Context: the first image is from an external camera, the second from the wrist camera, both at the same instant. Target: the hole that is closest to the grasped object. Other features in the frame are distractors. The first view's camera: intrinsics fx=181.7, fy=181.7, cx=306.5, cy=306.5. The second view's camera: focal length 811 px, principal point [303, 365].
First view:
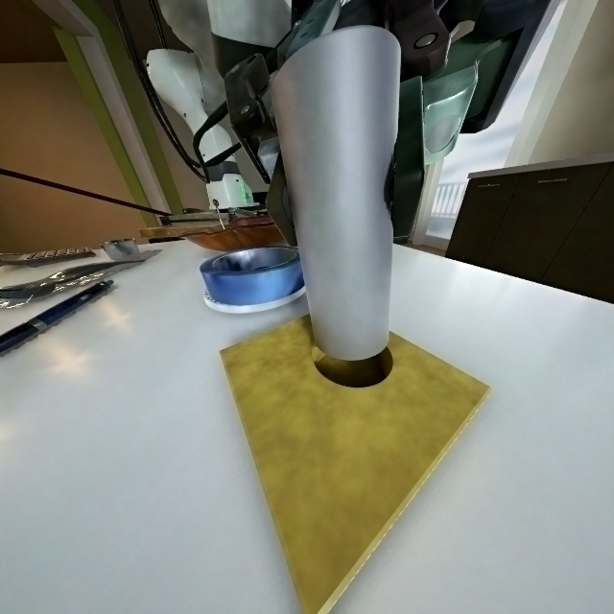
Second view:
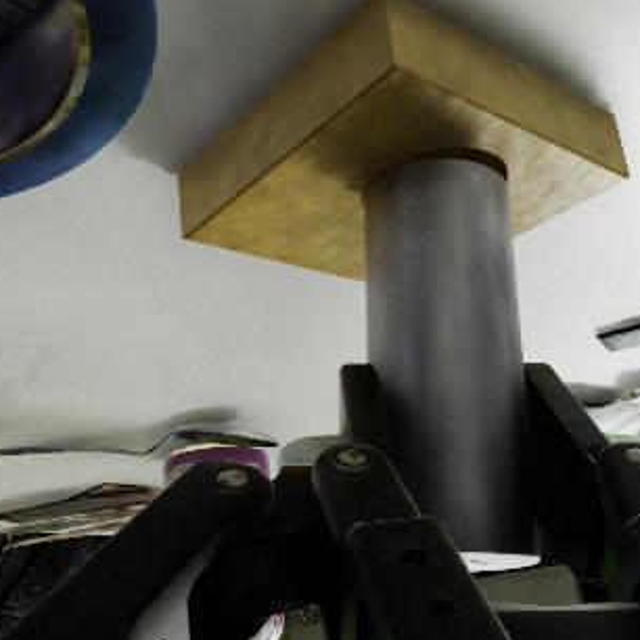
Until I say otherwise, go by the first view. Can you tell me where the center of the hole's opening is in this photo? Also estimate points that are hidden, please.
[350, 353]

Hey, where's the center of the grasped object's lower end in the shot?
[349, 334]

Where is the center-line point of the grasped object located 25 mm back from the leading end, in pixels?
[345, 281]

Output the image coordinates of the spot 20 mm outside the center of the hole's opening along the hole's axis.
[353, 314]

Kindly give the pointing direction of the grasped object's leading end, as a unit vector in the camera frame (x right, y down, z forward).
[0.16, 0.88, 0.44]

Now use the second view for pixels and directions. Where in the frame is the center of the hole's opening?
[433, 189]

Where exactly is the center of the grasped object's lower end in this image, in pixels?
[435, 200]

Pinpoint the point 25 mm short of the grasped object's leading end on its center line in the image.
[440, 303]

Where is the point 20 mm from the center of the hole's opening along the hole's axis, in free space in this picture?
[447, 268]

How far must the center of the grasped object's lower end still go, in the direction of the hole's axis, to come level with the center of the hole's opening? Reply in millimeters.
5.7 mm

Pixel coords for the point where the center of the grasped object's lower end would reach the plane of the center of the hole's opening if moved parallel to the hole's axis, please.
[431, 177]

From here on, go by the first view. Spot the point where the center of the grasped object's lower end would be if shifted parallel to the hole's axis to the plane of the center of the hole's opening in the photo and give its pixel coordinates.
[349, 344]

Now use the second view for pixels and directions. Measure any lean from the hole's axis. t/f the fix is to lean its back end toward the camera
false

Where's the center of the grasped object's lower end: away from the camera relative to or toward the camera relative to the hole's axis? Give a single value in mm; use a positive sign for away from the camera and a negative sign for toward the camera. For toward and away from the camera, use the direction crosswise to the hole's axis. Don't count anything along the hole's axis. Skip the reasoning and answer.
-5.3

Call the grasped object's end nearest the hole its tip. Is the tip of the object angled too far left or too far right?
Too far right

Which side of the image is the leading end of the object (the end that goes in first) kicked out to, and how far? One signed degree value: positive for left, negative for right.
-6°

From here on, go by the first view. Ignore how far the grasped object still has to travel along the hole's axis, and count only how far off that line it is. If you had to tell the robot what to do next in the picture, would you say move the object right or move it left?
I'd say move it right.

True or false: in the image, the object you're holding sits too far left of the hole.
True
